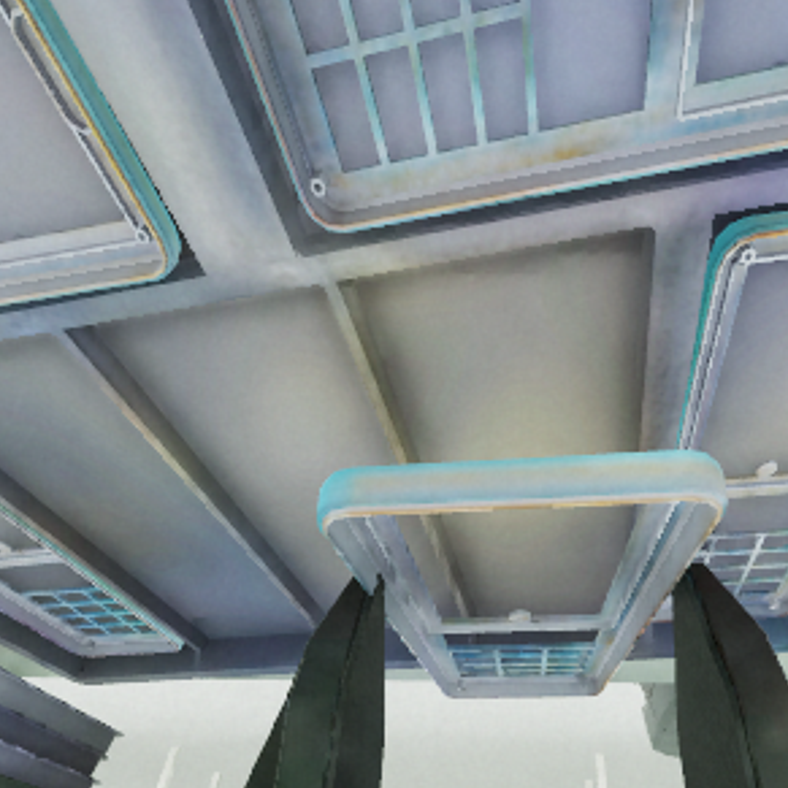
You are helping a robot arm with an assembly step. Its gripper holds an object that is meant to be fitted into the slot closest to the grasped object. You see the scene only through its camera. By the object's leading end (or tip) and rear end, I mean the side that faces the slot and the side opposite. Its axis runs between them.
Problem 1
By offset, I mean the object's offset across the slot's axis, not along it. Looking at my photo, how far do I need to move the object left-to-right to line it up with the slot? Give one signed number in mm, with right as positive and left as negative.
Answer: +3.2 mm

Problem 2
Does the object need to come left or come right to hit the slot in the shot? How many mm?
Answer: Right, 3.2 mm

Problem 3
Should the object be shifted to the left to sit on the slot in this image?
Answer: No

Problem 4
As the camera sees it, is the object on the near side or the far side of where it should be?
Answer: the near side

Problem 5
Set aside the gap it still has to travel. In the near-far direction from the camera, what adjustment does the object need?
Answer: Move it farther from the camera.

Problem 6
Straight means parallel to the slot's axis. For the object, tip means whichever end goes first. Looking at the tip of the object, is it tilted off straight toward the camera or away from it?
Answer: Toward

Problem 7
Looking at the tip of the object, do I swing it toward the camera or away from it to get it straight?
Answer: Away

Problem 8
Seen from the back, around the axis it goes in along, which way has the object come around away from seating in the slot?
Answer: Clockwise

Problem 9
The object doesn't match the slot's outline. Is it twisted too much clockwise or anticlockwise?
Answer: clockwise

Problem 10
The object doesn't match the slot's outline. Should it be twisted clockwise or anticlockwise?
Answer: anticlockwise
